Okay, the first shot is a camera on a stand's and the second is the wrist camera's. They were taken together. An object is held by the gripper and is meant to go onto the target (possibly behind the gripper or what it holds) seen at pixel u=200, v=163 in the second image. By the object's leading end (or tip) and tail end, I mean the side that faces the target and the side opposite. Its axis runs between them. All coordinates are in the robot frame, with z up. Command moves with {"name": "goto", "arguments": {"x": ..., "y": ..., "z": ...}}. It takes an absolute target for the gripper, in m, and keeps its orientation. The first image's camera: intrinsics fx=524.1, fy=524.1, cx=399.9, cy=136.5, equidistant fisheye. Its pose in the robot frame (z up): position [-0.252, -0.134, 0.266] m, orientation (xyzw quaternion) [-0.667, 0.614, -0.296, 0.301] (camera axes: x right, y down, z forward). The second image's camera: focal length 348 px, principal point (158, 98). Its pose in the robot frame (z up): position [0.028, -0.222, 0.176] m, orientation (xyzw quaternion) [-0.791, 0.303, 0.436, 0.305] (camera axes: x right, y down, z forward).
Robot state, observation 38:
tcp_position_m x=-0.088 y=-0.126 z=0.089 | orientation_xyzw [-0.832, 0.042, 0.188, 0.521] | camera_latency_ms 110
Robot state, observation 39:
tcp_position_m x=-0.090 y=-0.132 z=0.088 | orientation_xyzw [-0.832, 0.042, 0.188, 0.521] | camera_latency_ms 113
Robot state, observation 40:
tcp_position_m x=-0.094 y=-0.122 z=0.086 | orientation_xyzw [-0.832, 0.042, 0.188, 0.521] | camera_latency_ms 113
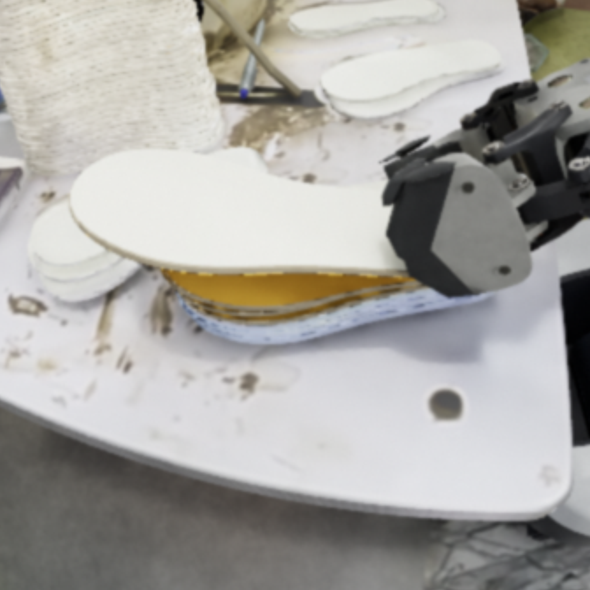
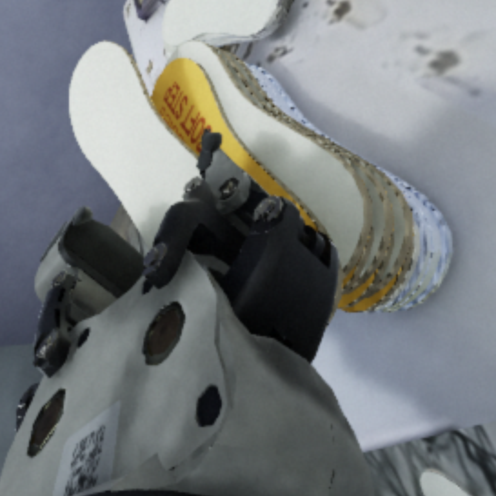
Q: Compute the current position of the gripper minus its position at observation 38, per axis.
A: x=-0.006 y=0.004 z=-0.003
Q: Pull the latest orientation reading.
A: [-0.832, 0.042, 0.188, 0.521]
